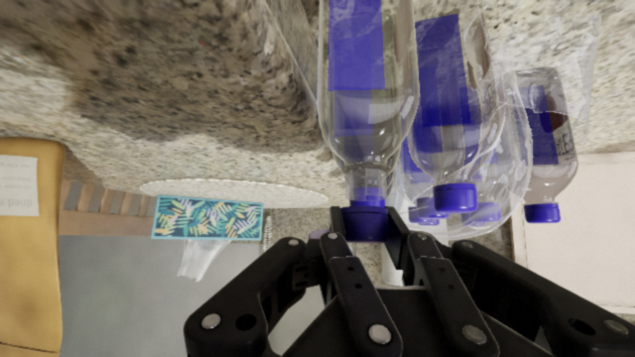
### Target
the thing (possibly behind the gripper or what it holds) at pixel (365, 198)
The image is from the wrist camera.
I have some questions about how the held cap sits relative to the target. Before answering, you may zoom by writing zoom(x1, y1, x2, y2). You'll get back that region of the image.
zoom(310, 180, 410, 280)
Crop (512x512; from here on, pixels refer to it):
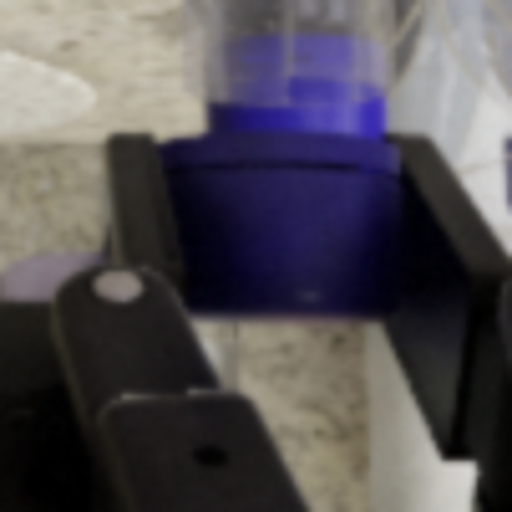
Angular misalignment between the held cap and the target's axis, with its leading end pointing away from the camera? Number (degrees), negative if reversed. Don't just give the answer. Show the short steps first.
If it were straight, the held cap would be seen about 84° from end-on
It's seen about 81° from end-on
Its rear end leans 84 - 81 = 3° closer to the camera, so its leading end points farther from the camera
Final answer: 3
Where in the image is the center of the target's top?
x=288, y=91
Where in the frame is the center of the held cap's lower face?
x=271, y=152
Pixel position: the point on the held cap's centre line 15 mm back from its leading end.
x=274, y=277
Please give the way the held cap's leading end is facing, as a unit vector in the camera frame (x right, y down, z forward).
[0.02, -0.96, 0.28]
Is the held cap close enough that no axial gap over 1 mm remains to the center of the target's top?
No
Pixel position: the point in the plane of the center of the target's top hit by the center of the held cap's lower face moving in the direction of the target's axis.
x=269, y=94
